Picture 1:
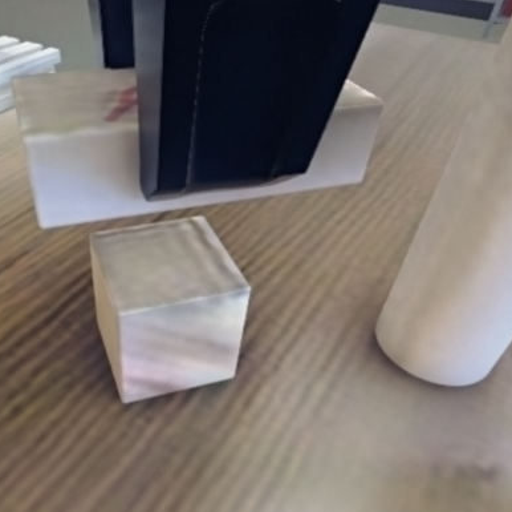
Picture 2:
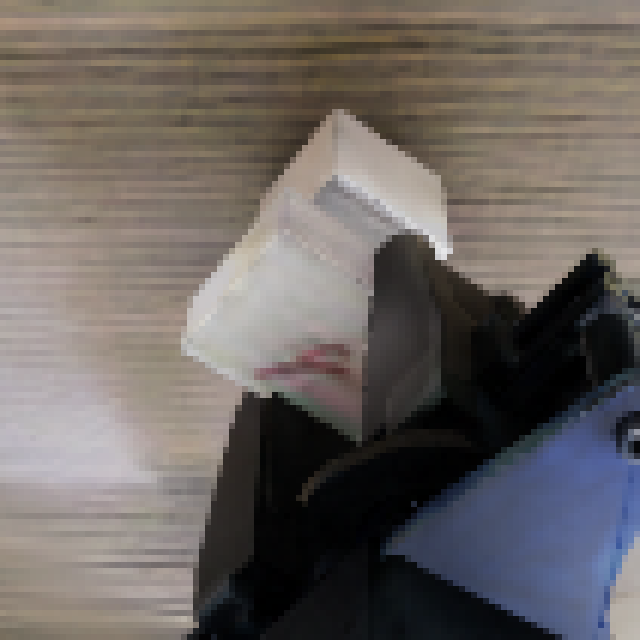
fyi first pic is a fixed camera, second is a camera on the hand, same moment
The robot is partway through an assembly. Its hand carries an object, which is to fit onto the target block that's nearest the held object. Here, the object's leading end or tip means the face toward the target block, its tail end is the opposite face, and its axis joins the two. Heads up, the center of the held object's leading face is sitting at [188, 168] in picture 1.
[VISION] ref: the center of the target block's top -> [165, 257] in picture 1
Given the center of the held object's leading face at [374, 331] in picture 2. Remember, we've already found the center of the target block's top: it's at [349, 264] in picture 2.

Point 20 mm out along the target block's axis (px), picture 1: [167, 172]
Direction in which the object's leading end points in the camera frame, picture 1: [-0.02, 0.74, 0.68]
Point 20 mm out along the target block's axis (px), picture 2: [347, 325]
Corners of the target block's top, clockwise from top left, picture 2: [333, 171], [454, 252], [363, 347], [245, 275]
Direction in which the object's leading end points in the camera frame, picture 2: [-0.01, -0.49, 0.87]
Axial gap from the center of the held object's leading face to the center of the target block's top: 19 mm
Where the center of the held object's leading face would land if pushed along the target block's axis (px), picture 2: [373, 271]
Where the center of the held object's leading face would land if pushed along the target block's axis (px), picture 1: [183, 250]

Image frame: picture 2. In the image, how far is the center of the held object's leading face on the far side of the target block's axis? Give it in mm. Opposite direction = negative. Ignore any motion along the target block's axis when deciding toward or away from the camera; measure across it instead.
2

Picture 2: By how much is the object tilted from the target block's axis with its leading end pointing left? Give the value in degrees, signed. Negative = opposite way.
1

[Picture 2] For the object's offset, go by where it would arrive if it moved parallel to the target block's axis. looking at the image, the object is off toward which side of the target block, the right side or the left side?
the right side

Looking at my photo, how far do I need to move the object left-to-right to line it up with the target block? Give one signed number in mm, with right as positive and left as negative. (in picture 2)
-5 mm

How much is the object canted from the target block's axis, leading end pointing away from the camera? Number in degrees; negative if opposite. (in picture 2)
1

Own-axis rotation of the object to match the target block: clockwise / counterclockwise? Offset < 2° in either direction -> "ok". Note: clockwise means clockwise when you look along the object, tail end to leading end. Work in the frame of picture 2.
ok
